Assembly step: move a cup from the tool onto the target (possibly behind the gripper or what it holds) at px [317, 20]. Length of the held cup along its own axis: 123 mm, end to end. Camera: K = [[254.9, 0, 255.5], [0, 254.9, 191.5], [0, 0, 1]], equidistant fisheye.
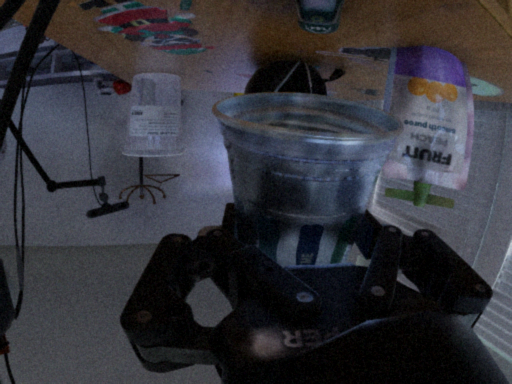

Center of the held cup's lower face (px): (309, 105)
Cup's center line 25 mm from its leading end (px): (304, 151)
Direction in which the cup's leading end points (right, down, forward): [0.02, -0.86, -0.51]
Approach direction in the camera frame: [0.07, -0.96, -0.26]
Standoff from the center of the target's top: 47 mm
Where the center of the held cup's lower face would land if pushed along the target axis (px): (314, 19)
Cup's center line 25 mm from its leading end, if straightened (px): (304, 153)

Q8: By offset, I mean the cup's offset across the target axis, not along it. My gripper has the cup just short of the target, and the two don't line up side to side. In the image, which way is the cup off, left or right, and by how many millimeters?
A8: Left, 2 mm

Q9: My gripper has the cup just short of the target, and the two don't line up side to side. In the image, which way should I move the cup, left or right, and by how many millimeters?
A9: Right, 2 mm

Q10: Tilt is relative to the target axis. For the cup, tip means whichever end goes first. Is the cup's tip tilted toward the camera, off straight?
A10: Yes.

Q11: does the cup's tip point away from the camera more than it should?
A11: no
